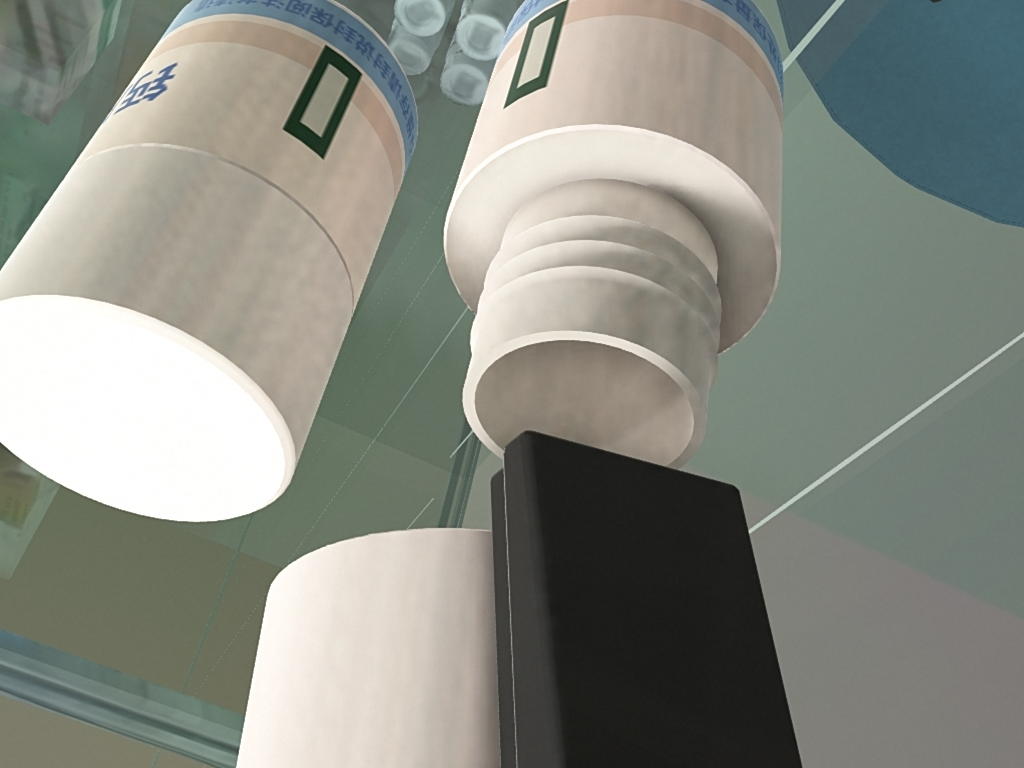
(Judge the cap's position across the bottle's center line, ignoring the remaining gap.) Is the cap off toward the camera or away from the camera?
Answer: away from the camera

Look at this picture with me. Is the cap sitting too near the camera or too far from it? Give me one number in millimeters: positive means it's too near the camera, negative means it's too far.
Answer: -10.0 mm

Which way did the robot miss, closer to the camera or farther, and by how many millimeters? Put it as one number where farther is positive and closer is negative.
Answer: +10.0 mm

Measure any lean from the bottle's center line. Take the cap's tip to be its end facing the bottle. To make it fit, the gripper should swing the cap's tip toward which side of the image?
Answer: Right

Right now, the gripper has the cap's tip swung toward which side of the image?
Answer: Left

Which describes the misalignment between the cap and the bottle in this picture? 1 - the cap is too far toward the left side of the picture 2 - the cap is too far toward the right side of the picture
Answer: 1

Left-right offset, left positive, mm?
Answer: 7.5 mm

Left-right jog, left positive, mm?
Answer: -7.5 mm

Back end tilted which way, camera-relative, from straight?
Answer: Away from the camera.
